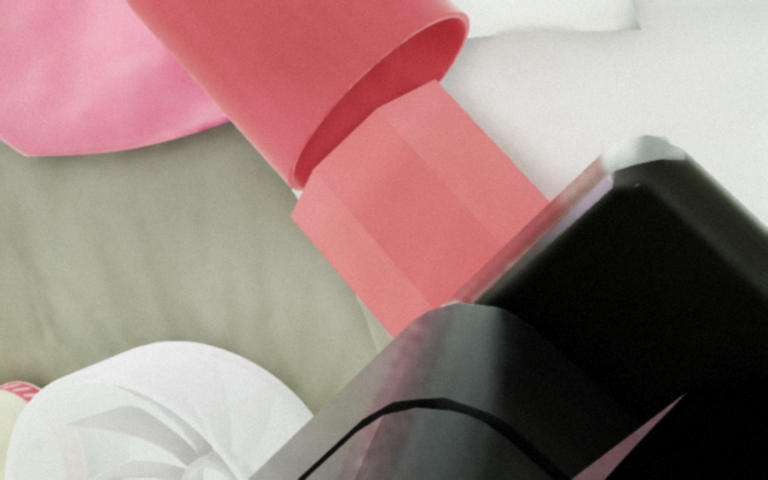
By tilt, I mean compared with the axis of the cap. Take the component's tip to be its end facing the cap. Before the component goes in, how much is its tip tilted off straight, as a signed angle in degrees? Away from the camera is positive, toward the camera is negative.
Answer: +3°

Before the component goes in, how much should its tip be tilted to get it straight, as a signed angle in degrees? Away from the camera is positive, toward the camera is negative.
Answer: -3°

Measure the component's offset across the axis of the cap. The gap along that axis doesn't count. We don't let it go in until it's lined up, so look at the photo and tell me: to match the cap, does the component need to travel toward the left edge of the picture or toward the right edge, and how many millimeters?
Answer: Toward the right edge, 5.6 mm

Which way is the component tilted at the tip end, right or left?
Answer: Right

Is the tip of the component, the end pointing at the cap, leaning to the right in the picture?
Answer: Yes

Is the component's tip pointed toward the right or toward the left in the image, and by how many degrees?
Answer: Toward the right, 2°
